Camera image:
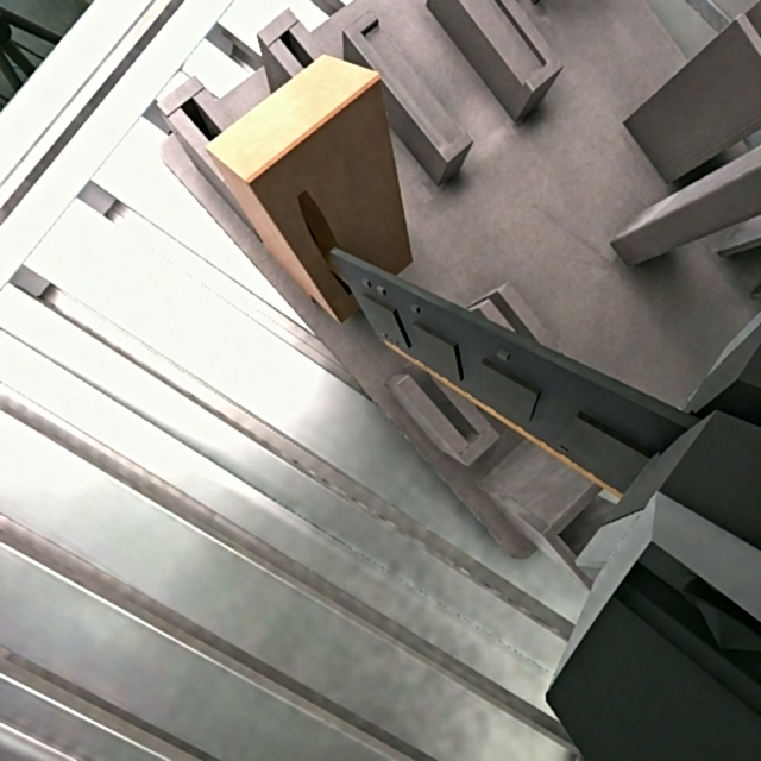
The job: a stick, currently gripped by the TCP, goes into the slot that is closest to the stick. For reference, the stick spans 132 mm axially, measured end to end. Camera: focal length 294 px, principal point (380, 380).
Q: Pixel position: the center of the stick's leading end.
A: (361, 302)
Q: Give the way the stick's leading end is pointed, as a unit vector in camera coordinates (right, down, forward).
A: [-0.68, -0.51, 0.52]
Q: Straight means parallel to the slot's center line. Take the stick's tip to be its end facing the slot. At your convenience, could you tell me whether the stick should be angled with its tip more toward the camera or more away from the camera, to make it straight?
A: Toward
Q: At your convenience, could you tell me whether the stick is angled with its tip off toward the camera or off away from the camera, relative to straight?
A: Away
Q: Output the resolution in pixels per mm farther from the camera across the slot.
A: 3.2
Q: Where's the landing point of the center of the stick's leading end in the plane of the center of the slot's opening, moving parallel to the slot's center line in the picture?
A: (324, 269)
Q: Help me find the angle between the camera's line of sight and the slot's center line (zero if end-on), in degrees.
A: 43 degrees
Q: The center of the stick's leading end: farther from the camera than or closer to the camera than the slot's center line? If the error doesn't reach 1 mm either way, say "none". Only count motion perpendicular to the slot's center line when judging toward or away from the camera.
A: Farther
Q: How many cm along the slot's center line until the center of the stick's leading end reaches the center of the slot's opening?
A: 1.54 cm
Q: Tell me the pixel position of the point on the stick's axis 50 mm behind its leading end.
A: (587, 433)
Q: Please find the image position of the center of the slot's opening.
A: (331, 253)
